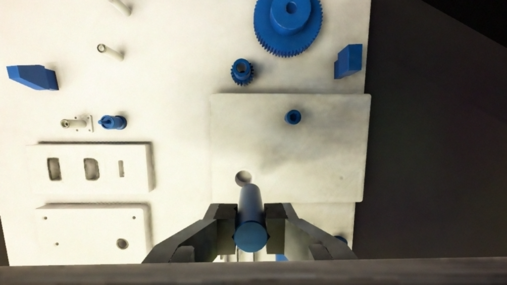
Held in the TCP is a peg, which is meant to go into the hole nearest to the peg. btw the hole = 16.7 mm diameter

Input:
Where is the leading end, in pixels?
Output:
(250, 193)

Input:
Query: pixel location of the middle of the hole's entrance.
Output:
(243, 178)

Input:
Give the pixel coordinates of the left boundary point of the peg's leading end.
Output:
(240, 192)

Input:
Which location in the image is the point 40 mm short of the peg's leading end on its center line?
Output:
(250, 225)

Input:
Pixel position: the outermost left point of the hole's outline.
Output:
(235, 178)

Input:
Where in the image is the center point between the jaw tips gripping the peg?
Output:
(250, 213)

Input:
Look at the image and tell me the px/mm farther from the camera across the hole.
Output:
1.0

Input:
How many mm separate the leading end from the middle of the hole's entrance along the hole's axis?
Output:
Hard to tell from this far: roughly 23 to 40 mm. A closer look would settle it.

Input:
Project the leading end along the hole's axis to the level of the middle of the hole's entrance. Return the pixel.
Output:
(250, 178)

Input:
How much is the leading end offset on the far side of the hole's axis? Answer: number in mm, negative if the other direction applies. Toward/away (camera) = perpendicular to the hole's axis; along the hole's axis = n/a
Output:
-0.9

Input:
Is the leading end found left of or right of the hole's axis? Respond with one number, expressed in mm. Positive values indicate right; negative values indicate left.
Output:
6.7

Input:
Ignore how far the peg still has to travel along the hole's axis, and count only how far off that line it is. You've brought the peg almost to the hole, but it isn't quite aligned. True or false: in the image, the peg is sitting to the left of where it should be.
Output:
False
